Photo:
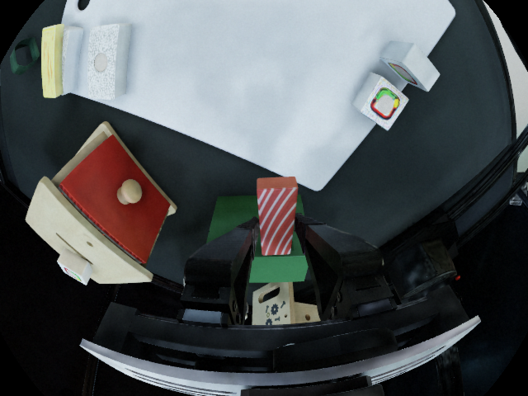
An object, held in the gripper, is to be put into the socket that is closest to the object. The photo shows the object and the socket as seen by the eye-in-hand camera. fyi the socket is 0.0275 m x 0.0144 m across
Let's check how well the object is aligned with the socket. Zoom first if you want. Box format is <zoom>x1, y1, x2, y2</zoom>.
<zoom>190, 130, 340, 280</zoom>
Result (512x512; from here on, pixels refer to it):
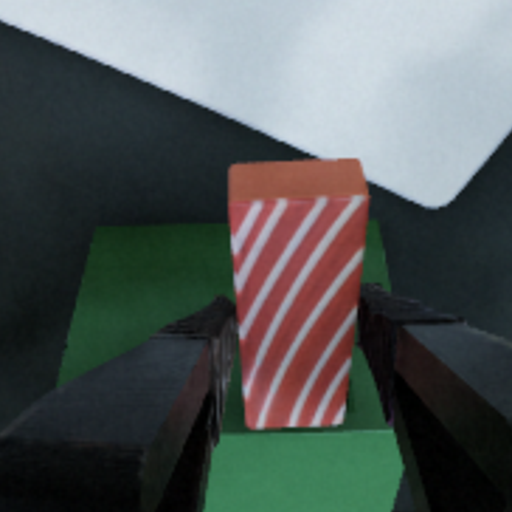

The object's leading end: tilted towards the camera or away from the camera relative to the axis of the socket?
Away

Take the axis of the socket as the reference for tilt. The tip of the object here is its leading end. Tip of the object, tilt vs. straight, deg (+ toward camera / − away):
-1.8°

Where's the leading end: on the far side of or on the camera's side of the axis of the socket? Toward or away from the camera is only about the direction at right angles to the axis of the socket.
Camera's side

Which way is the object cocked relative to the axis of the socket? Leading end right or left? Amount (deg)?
Left, 0.4 degrees
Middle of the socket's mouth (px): [303, 393]
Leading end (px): [293, 409]
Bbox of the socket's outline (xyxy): [254, 370, 355, 416]
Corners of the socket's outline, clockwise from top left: [254, 373], [351, 370], [355, 413], [254, 416]
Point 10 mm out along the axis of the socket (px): [304, 371]
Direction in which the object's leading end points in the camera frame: [0.04, 0.72, 0.69]
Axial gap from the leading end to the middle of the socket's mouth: 11 mm
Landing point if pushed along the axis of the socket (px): [293, 432]
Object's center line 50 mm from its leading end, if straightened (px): [294, 269]
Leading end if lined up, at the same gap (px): [304, 369]
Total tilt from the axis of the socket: 1.8 degrees
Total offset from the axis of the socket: 13 mm
